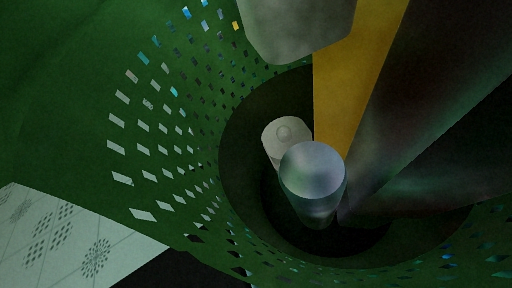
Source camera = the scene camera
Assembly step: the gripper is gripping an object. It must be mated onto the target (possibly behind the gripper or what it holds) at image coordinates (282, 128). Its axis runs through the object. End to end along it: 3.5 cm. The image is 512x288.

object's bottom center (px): (293, 31)
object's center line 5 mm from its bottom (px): (291, 7)
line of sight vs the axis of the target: 38°
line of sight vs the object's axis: 64°
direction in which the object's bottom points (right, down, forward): [0.26, 0.51, 0.82]
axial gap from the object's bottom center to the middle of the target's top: 30.8 mm
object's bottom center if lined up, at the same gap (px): (259, 52)
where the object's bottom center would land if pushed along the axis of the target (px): (303, 115)

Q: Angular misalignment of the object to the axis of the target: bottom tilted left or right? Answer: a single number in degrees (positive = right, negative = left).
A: -2

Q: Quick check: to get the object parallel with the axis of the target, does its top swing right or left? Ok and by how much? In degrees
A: left, 2°

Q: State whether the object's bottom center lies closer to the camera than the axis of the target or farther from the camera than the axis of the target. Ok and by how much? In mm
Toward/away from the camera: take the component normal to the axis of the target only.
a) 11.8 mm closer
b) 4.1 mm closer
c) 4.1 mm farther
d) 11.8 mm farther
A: c

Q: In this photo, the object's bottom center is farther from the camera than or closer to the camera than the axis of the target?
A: farther
